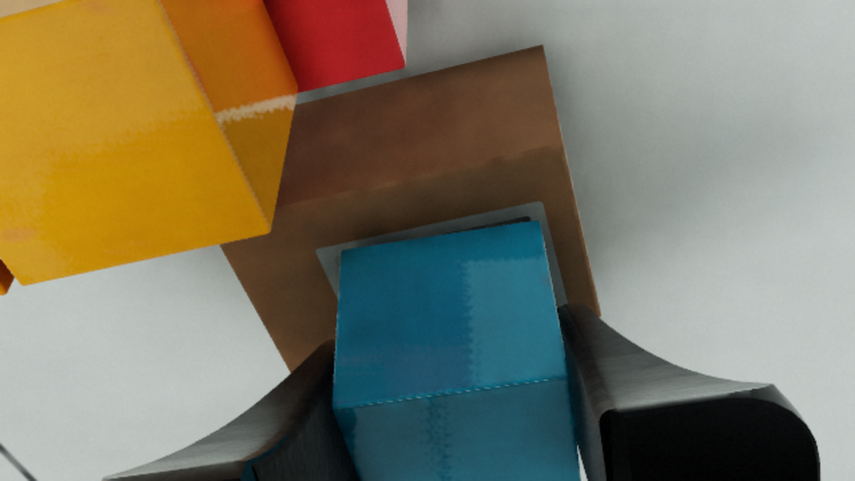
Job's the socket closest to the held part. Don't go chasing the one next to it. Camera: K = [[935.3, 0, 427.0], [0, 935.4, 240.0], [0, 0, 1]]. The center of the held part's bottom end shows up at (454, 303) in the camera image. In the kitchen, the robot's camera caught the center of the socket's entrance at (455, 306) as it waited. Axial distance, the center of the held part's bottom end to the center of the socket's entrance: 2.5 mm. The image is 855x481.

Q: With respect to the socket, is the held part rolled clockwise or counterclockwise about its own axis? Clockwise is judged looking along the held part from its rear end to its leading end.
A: Clockwise
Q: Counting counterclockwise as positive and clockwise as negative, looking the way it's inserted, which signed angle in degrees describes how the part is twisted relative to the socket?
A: -5°
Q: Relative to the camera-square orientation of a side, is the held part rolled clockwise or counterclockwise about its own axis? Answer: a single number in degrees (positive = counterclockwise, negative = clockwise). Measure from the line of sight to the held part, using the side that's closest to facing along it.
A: 6
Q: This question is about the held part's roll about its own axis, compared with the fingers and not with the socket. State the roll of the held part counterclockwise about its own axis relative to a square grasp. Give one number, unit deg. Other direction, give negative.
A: 0
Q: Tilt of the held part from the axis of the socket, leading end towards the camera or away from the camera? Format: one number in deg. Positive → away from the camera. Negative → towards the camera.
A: -1
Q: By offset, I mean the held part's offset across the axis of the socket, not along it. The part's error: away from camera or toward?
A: Toward the camera.
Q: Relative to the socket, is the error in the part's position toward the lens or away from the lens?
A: Toward the lens
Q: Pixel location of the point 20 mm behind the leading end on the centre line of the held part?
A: (460, 377)
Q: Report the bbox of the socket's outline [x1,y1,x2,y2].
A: [333, 215, 565, 384]
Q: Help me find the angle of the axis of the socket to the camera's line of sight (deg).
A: 45°
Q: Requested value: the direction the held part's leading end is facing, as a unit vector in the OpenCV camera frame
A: [-0.03, -0.66, 0.75]
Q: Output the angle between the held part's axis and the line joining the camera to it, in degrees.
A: 46°
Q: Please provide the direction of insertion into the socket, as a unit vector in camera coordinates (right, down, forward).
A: [0.00, -0.65, 0.76]
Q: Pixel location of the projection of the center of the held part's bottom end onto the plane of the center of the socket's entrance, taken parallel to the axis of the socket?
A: (454, 294)
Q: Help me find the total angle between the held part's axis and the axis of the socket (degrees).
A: 2°
